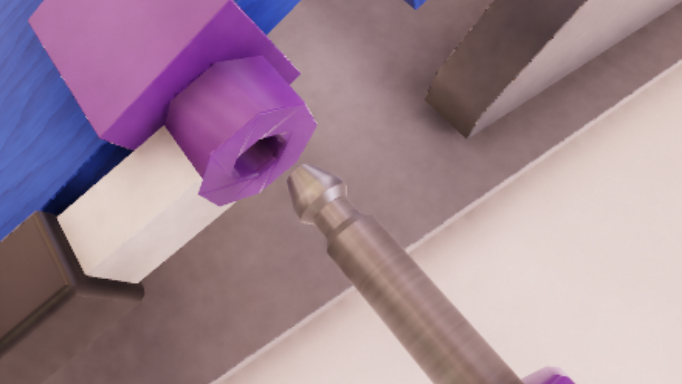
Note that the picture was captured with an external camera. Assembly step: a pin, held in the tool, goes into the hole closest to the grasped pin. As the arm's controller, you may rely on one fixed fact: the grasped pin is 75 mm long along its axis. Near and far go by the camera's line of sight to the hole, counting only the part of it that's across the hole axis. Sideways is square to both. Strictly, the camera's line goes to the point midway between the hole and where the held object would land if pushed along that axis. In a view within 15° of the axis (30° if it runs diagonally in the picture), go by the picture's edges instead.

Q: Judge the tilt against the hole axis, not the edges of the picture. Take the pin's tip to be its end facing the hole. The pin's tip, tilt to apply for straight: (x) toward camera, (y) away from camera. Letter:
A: x
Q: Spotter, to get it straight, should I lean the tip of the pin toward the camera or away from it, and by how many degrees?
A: Toward the camera, 2°
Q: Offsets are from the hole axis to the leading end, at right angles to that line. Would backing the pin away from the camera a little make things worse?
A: No
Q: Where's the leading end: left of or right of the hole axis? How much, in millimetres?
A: Right, 3.1 mm
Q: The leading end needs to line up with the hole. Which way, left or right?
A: Left
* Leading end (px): [297, 172]
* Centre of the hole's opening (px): [258, 158]
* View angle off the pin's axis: 68°
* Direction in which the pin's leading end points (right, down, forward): [-0.56, -0.71, 0.43]
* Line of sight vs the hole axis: 65°
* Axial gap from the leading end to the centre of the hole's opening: 8.2 mm
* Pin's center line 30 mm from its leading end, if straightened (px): [447, 350]
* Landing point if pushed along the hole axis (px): [264, 133]
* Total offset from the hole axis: 6.2 mm
